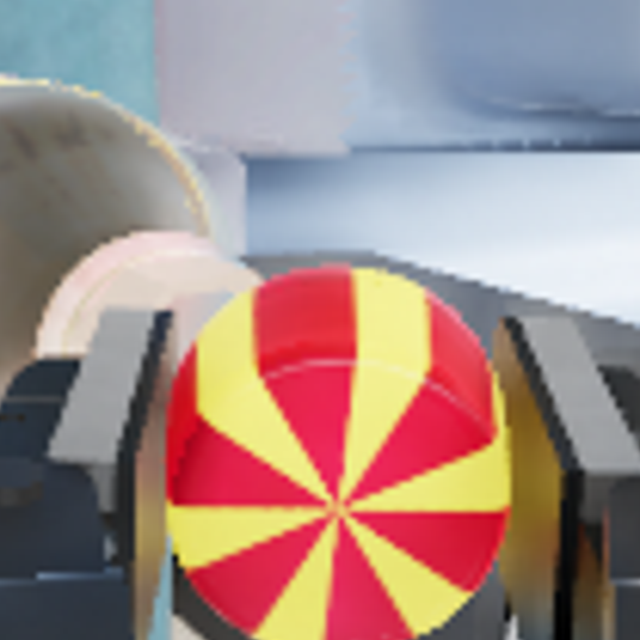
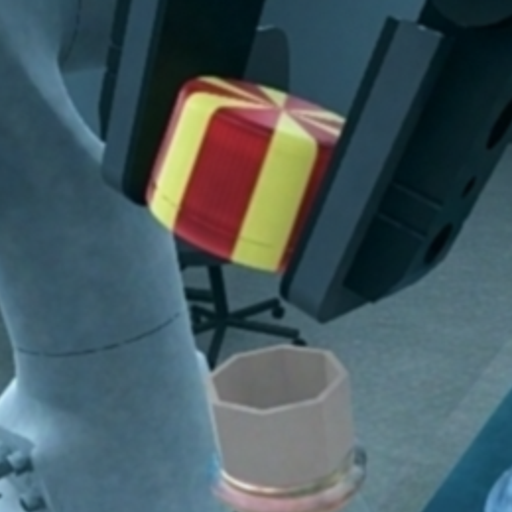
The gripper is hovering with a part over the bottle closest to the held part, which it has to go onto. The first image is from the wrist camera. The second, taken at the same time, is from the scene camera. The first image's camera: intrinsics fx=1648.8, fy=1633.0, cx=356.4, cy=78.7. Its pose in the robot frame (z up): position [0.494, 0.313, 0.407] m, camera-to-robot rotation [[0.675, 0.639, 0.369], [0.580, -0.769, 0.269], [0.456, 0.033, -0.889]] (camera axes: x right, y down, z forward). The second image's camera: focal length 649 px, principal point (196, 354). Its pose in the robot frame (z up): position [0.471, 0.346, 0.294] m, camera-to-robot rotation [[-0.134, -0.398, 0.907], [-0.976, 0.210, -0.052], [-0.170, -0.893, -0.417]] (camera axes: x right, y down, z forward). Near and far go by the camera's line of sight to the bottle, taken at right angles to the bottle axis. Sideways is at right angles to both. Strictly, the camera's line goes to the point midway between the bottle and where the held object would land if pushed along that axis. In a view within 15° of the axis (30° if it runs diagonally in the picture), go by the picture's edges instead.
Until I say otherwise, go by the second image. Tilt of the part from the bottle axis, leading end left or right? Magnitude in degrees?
26° left

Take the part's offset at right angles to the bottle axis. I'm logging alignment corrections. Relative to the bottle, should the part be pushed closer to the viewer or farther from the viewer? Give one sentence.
It should be pushed farther from the viewer.

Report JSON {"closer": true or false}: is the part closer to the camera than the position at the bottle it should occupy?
{"closer": true}

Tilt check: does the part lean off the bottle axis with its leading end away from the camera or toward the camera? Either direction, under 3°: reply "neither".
Away

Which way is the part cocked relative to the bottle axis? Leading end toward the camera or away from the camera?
Away
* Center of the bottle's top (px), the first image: (219, 386)
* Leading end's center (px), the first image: (334, 422)
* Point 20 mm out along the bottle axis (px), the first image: (295, 425)
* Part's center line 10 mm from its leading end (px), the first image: (336, 468)
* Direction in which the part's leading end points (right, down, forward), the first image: [-0.03, -0.21, 0.98]
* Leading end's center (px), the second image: (243, 222)
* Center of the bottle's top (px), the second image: (273, 376)
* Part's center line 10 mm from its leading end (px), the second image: (264, 162)
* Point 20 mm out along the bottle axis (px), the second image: (259, 270)
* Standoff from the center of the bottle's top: 28.8 mm
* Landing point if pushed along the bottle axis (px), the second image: (266, 381)
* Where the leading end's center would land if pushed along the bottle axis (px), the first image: (219, 365)
